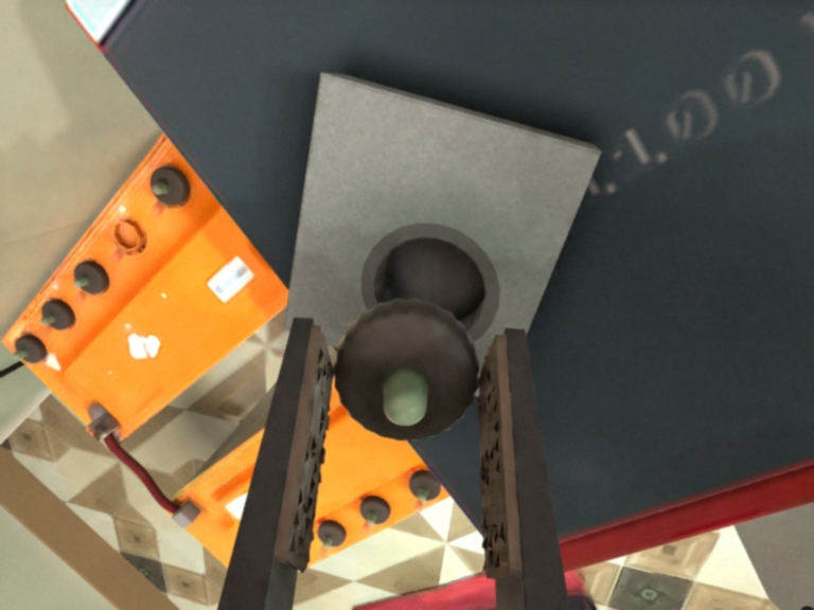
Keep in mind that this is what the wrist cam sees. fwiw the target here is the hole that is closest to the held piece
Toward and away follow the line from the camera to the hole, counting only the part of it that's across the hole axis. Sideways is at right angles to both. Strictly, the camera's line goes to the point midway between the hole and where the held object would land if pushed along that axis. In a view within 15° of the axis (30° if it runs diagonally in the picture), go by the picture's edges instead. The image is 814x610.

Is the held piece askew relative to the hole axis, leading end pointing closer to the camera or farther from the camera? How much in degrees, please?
Farther, 10.1°
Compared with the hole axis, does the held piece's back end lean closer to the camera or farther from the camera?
Closer
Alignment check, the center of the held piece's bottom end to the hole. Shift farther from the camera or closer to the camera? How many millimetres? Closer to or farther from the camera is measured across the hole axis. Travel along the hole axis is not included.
Closer, 3 mm
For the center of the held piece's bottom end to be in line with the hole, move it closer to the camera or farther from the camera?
Closer
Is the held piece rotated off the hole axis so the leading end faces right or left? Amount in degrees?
Left, 9.1°
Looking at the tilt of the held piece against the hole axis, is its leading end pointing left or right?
Left
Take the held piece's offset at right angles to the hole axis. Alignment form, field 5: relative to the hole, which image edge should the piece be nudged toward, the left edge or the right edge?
Left edge
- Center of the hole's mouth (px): [428, 292]
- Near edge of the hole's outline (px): [452, 243]
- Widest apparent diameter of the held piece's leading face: 140 px
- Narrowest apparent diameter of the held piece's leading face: 127 px
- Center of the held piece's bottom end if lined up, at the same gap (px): [398, 348]
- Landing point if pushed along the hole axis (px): [434, 304]
